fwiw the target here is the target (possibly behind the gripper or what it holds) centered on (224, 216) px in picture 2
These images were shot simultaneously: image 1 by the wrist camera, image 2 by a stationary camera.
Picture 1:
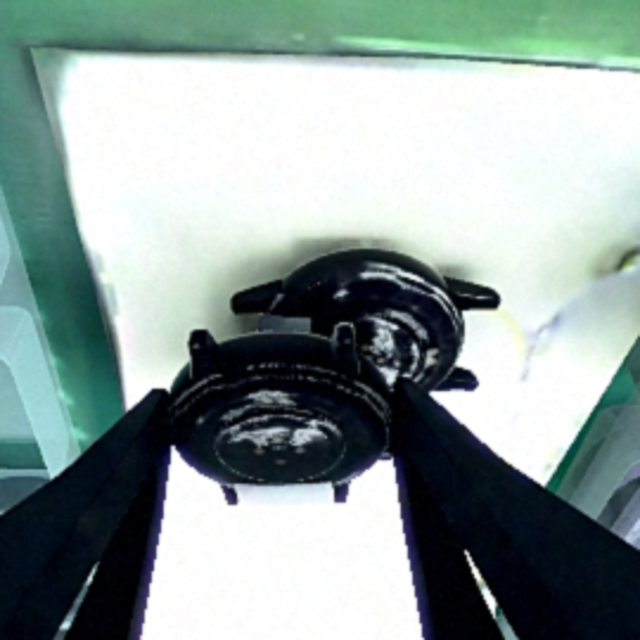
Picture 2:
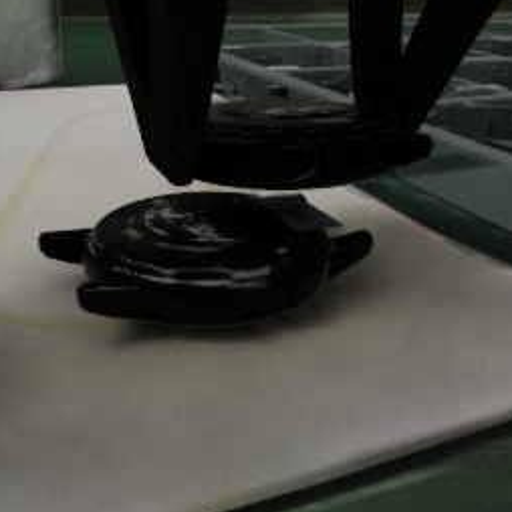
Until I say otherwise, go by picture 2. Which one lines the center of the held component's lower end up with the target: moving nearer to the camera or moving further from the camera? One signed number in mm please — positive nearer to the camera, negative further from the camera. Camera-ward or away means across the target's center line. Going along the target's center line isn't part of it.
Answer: 11.0
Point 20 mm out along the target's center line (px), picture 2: (225, 108)
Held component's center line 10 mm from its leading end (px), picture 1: (279, 441)
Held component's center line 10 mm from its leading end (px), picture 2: (284, 116)
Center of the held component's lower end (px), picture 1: (280, 397)
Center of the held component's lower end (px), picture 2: (284, 167)
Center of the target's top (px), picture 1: (350, 358)
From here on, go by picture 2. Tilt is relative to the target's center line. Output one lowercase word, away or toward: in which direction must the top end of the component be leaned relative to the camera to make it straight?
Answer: toward
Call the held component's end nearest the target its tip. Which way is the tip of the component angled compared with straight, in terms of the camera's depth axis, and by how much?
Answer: Toward the camera, 5°
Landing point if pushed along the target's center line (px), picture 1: (279, 374)
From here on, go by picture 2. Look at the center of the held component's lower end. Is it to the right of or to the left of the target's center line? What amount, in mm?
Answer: Right, 11.1 mm
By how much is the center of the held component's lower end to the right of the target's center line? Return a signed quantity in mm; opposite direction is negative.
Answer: 11.1
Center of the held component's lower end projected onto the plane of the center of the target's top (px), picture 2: (283, 198)
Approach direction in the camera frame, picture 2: [-0.04, 0.95, 0.31]
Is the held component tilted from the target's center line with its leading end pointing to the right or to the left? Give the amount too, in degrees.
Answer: Right, 1°
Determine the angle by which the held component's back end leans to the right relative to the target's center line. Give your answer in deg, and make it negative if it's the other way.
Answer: -1
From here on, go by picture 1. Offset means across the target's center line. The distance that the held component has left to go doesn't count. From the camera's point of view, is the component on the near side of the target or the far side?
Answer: The far side.
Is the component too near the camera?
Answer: No
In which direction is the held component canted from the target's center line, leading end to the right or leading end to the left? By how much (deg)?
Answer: Right, 1°
